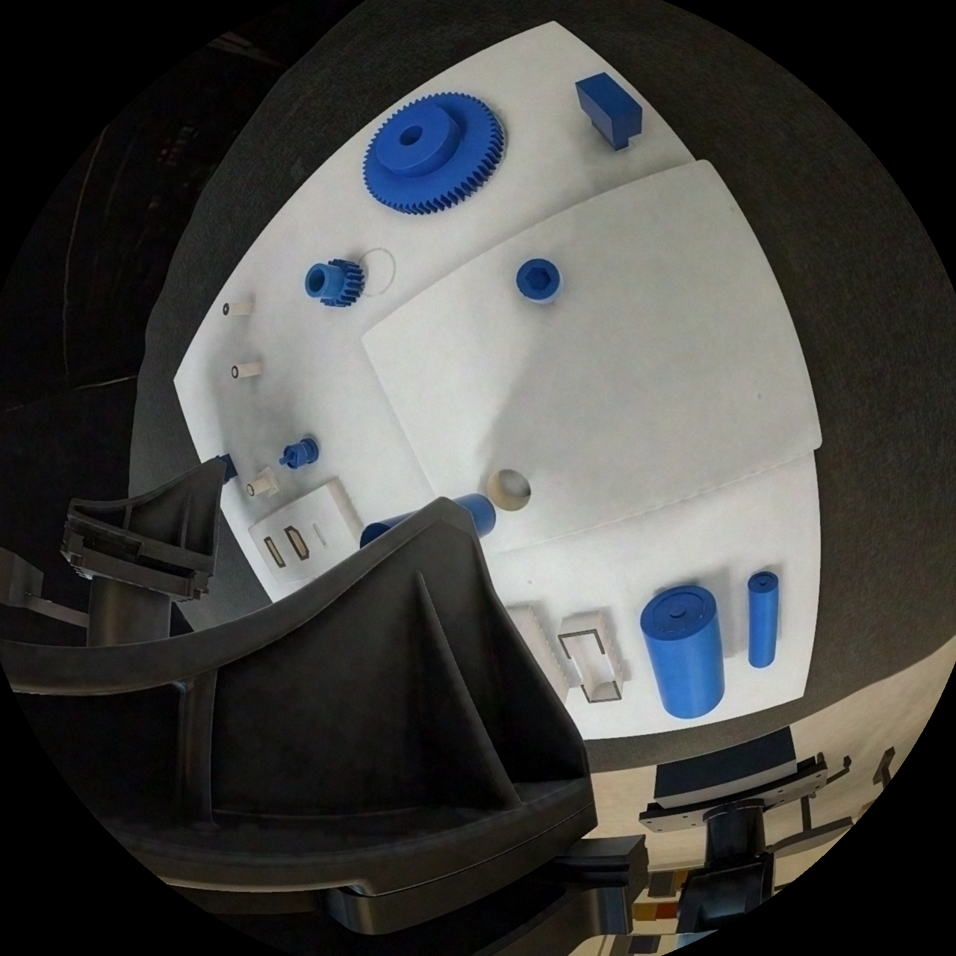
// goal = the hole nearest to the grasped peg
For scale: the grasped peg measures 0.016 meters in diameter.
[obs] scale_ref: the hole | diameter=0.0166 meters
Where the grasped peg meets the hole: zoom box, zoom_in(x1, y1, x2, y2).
zoom_in(390, 450, 530, 590)
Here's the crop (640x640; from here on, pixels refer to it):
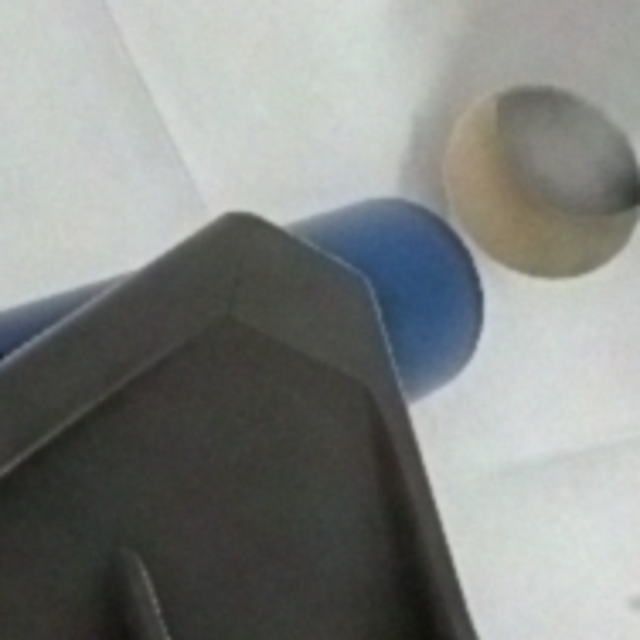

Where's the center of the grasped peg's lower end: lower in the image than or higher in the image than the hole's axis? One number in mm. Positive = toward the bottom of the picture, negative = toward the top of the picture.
6.0

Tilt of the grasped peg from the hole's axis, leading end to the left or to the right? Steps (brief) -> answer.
Leading end at (394, 297)
10 mm back along its center line: (329, 325)
If it were straight, that would be at (344, 354)
The difference has a component of 16.0 px to the left
At about 12.81 px/mm, that's 16.0 / 12.81 = 1.2 mm
Its tail end leans asin(1.2 / 10) = 7° that way, so its leading end points to the right
=> right

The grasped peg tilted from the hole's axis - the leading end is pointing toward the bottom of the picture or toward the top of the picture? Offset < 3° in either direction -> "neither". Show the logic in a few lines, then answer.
Leading end at (394, 297)
10 mm back along its center line: (329, 325)
If it were straight, that would be at (344, 354)
The difference has a component of 25.0 px toward the top of the picture
At about 12.1 px/mm, that's 25.0 / 12.1 = 2.1 mm
Its tail end leans asin(2.1 / 10) = 12° that way, so its leading end points toward the bottom of the picture
=> down
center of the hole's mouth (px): (541, 184)
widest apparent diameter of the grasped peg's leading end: 205 px
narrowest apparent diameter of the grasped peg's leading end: 174 px
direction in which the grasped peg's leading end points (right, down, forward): [0.47, -0.11, 0.88]
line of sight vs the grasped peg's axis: 31°
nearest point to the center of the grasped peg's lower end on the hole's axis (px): (495, 243)
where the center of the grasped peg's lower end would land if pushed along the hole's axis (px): (447, 236)
